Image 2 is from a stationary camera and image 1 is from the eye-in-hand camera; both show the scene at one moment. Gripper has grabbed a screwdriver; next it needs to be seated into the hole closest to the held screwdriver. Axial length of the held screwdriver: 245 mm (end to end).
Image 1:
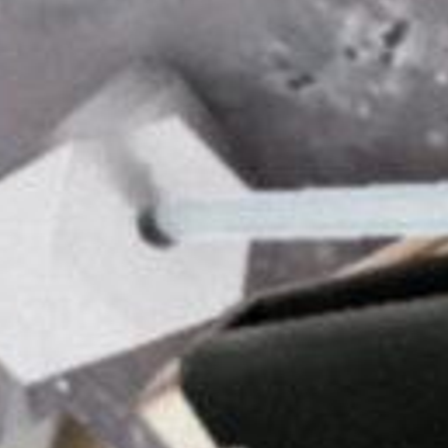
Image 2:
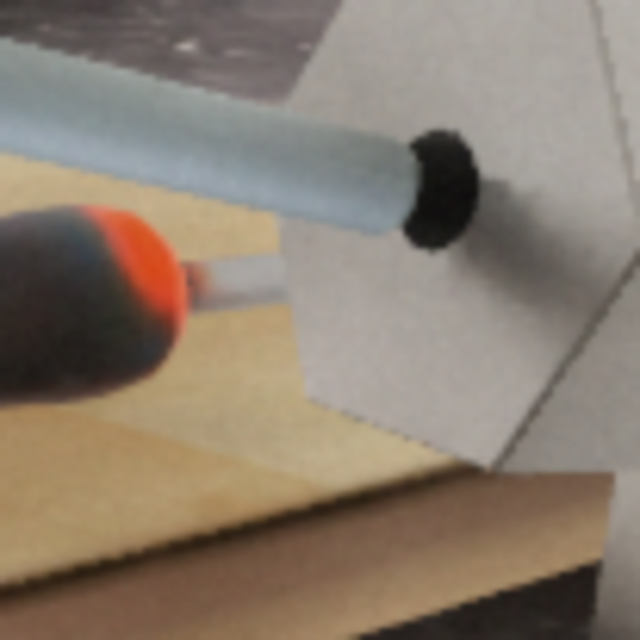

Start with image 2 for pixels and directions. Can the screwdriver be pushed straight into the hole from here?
No. Swing the screwdriver's back end 7° toward the bottom of the picture and 9° to the near side, pivoting on its leading end. Then guide it straight in.
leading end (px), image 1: [169, 218]
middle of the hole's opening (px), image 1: [159, 224]
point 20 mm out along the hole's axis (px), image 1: [219, 197]
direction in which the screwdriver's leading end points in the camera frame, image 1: [-0.68, 0.07, 0.73]
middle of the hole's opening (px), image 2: [435, 189]
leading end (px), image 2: [400, 190]
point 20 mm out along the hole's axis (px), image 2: [206, 168]
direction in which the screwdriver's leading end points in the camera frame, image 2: [0.81, 0.20, 0.55]
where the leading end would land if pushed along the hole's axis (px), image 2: [436, 194]
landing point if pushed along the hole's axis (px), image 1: [160, 222]
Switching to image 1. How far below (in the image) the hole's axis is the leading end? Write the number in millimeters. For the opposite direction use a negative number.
0
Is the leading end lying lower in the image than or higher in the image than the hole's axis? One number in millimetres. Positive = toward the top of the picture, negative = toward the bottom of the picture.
0
